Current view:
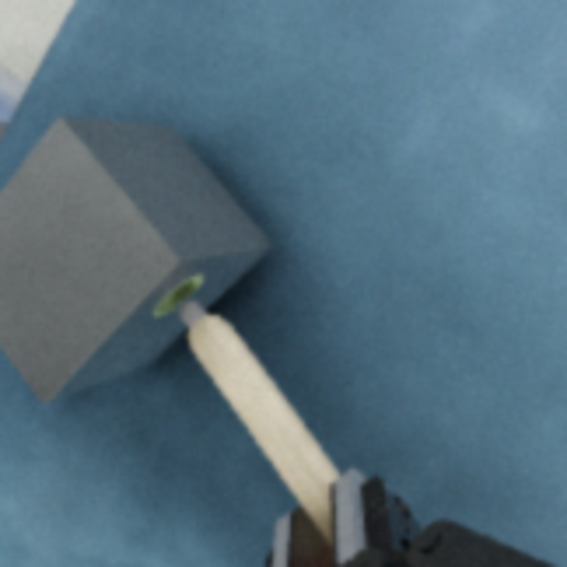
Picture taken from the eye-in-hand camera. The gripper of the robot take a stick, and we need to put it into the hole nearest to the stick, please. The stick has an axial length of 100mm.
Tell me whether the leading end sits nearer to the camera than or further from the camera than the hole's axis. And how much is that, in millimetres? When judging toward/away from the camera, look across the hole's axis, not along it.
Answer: Unclear from this view: somewhere between 4.0 mm nearer and 14.0 mm further. A closer look or another angle would help.
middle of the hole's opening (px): (179, 295)
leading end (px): (186, 304)
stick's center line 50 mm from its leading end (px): (293, 452)
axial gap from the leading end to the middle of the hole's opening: 2.7 mm
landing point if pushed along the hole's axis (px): (180, 297)
